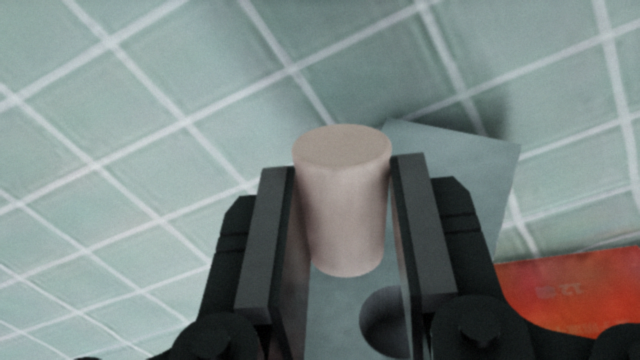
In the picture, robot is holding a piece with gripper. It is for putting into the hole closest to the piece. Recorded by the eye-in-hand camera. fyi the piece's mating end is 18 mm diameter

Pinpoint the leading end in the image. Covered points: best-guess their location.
(346, 254)
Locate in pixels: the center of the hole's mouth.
(400, 320)
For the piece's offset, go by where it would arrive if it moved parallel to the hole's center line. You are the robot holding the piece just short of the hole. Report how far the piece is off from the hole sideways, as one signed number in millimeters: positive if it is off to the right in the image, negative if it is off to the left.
-12.5 mm
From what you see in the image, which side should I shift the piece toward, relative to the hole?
The right
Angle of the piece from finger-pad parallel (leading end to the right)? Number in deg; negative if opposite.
-3.7
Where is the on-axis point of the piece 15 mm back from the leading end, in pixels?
(343, 196)
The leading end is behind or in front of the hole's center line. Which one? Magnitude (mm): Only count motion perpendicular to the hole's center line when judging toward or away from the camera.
2.5 mm in front
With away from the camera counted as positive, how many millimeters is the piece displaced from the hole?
-2.5 mm
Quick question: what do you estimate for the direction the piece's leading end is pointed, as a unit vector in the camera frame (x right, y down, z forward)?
[0.06, 0.86, 0.51]
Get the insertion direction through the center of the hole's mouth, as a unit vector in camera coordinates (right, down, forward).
[0.08, 0.70, 0.71]
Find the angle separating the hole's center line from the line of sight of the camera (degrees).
30.2
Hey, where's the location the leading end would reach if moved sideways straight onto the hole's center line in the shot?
(404, 245)
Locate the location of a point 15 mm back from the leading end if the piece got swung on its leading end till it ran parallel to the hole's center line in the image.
(343, 208)
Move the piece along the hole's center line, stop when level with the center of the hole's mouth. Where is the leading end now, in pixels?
(351, 327)
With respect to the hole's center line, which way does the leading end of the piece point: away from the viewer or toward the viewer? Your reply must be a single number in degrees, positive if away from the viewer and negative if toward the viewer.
-14.5
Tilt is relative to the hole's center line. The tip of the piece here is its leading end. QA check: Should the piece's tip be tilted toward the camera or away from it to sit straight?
The tip should be tilted 14.5° away from the camera.
